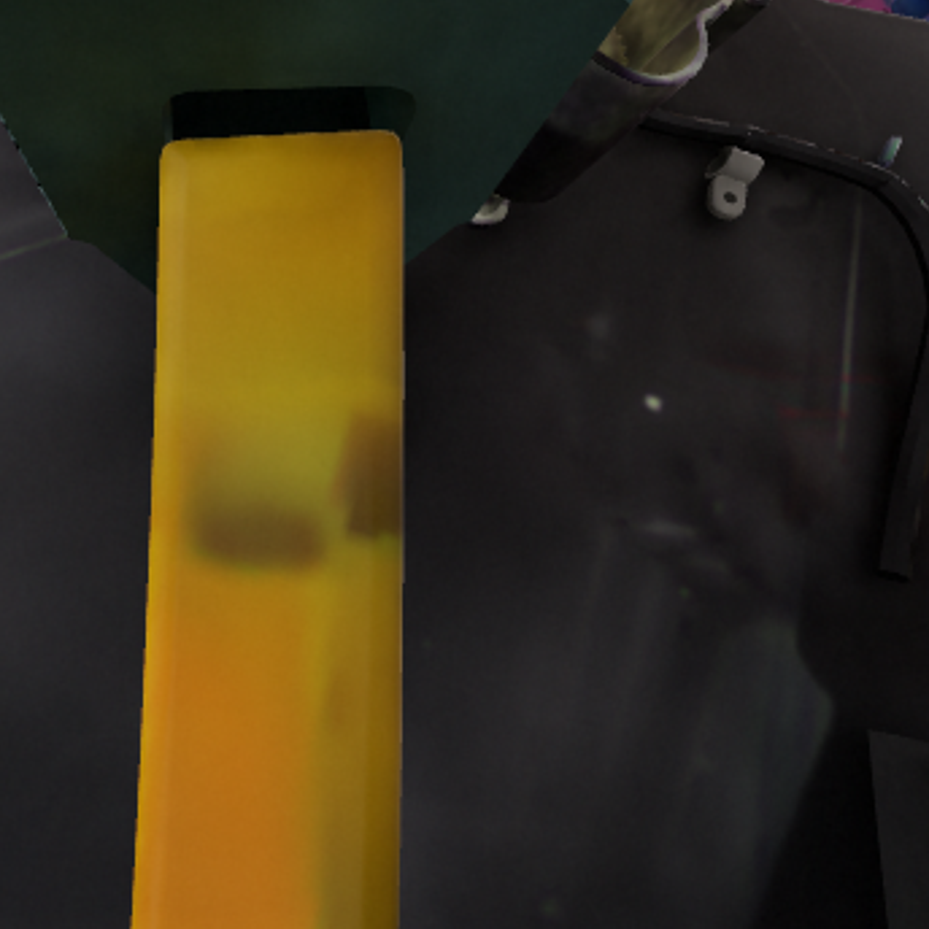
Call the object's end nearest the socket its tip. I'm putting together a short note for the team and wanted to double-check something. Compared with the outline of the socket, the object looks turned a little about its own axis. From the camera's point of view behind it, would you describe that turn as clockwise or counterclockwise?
Counterclockwise
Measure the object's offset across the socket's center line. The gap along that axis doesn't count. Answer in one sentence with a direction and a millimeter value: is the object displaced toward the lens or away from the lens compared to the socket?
It is displaced 1.6 mm toward the lens.
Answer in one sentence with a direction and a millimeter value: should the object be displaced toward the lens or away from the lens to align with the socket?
It should be displaced 1.6 mm away from the lens.
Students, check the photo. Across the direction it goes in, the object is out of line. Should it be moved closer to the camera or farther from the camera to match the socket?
Farther
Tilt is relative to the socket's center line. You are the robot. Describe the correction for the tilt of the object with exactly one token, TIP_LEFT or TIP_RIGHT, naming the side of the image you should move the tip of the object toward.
TIP_LEFT
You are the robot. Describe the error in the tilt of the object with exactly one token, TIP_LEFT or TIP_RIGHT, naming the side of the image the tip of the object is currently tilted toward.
TIP_RIGHT
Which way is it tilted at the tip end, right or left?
right
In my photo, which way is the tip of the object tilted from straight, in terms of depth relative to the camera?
Toward the camera
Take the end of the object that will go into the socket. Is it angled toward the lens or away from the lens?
Toward the lens
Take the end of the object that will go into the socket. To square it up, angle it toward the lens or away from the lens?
Away from the lens
